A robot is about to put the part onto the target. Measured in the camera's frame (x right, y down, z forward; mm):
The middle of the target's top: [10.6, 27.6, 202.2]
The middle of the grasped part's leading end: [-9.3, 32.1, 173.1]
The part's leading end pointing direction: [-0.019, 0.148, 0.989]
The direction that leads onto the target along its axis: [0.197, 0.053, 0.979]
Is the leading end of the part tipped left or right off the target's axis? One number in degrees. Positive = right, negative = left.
-12
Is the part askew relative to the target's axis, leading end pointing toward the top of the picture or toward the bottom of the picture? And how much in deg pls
5° down
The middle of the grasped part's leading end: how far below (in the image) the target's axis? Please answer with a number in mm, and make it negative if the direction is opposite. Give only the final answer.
6.0
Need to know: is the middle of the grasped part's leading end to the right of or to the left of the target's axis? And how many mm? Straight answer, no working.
13.8 mm left
